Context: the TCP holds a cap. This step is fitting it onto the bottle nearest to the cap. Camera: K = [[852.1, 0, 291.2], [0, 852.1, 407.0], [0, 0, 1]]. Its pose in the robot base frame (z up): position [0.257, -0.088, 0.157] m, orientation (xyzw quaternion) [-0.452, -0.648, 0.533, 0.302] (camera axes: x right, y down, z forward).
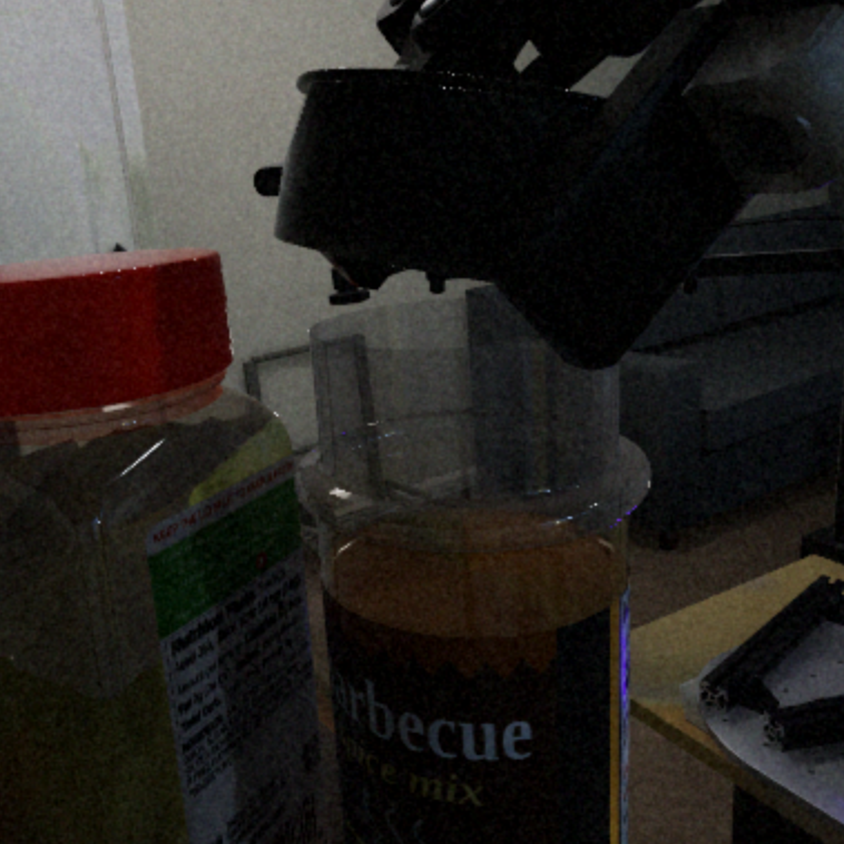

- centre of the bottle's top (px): (465, 449)
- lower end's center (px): (454, 264)
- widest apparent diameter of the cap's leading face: 378 px
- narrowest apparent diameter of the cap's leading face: 21 px
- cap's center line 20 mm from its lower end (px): (481, 125)
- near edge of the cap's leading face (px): (456, 277)
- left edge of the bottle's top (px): (303, 454)
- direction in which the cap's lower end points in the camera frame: [-0.15, 0.96, 0.25]
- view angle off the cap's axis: 87°
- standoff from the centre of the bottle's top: 29 mm
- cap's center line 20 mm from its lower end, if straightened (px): (448, 124)
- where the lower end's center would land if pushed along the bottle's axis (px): (461, 448)

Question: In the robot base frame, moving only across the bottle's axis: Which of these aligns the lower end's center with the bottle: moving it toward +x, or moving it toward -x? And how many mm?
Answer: 0 mm

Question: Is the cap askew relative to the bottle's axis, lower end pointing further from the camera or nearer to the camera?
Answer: nearer

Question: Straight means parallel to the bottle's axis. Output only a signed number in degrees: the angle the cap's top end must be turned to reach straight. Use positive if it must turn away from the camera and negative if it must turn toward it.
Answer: -3

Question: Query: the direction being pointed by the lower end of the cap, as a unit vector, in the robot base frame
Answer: [0.10, -0.21, -0.97]

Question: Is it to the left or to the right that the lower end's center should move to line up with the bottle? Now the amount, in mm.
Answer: 0 mm

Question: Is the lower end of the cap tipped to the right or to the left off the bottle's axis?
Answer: left

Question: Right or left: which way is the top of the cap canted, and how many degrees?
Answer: Right, 13 degrees

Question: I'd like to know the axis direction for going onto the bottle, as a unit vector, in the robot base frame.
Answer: [0.00, 0.00, -1.00]
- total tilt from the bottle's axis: 14°
